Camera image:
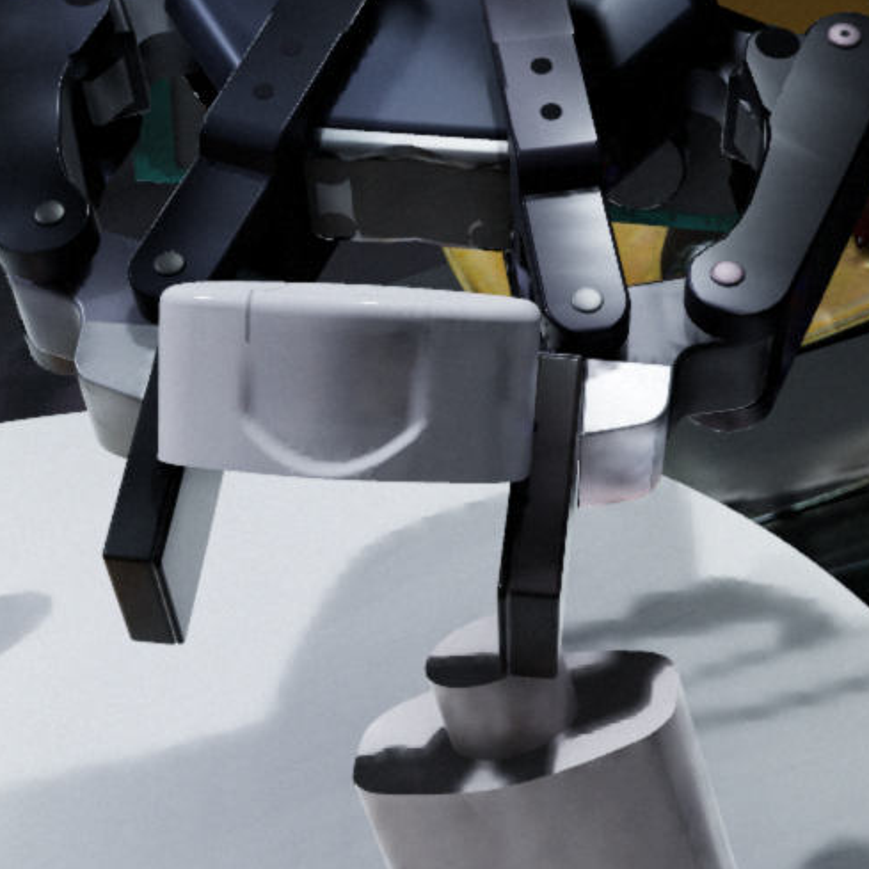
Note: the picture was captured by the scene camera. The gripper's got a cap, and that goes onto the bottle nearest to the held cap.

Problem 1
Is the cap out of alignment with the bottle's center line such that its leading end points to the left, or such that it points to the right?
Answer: Left
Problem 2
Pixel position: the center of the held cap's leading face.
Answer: (347, 463)
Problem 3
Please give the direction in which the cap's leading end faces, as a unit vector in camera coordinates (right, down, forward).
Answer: [-0.05, 0.99, 0.16]
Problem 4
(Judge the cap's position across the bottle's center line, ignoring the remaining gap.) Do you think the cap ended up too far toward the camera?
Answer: Yes
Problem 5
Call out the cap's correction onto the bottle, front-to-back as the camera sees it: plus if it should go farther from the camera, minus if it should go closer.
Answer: +2.5 mm
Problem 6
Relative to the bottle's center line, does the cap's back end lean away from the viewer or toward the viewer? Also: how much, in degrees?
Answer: 13 degrees away
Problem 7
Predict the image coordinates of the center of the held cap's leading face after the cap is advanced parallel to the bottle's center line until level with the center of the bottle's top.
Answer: (427, 680)
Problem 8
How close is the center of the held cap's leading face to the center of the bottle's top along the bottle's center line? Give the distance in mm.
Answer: 32.6 mm
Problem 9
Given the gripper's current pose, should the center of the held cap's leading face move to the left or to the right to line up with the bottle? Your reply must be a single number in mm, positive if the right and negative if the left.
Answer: 9.1
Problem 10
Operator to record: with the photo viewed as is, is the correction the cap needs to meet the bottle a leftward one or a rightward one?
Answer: Rightward
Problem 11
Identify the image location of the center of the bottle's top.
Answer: (489, 648)
